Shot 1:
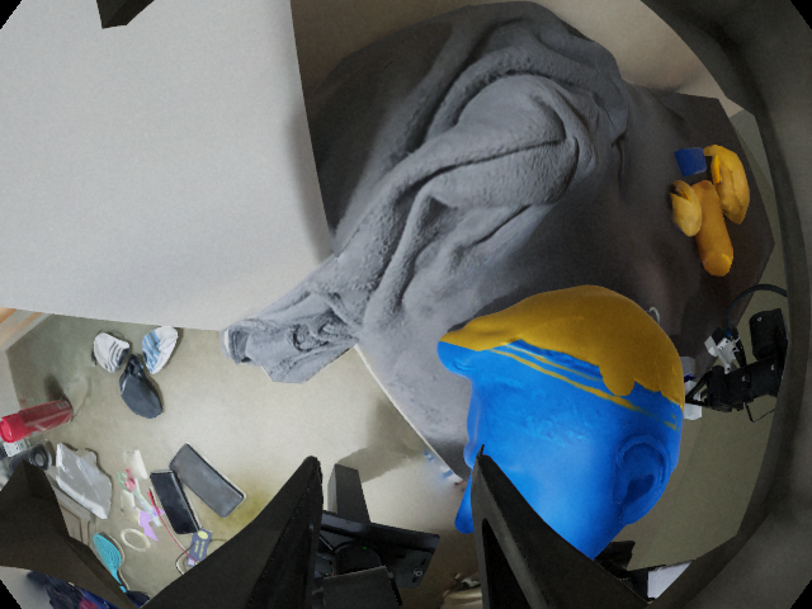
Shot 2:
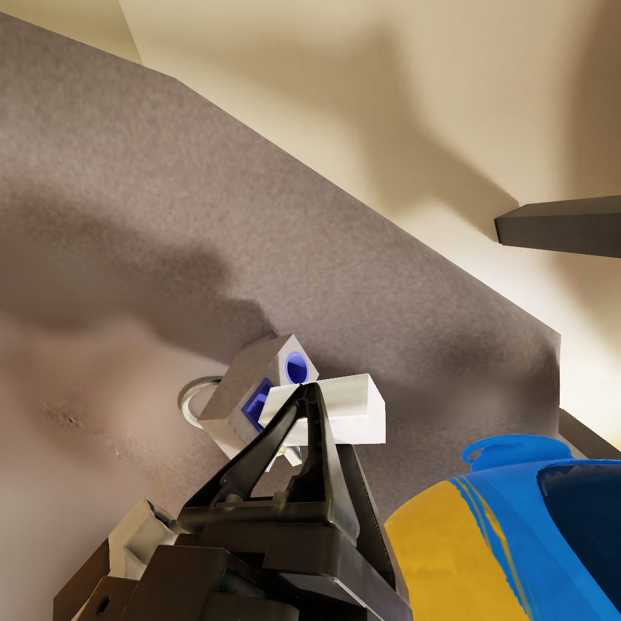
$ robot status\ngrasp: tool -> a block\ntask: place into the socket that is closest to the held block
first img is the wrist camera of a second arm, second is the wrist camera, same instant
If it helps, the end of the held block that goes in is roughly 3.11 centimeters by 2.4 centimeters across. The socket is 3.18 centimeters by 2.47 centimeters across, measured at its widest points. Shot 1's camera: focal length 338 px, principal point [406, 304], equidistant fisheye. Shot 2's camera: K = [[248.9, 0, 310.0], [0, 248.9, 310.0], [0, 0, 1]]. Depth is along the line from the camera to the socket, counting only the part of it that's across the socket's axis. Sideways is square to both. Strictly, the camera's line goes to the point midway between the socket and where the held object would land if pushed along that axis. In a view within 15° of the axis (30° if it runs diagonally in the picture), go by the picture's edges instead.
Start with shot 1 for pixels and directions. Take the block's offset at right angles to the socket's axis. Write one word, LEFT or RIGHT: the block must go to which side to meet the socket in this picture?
LEFT

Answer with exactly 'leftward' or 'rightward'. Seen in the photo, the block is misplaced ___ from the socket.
rightward

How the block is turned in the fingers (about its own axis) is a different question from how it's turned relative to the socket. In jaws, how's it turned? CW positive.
-6°

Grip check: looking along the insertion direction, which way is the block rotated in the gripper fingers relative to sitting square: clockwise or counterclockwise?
Counterclockwise

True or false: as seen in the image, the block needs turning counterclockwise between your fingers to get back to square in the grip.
False

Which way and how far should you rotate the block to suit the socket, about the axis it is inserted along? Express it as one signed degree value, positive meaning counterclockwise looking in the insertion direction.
-13°

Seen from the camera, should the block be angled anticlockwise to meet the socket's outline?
No

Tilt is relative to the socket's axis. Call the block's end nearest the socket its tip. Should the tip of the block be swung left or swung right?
It should be swung left.

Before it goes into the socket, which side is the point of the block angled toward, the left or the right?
It's angled toward the right.

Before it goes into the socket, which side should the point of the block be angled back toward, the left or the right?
It should be angled back toward the left.
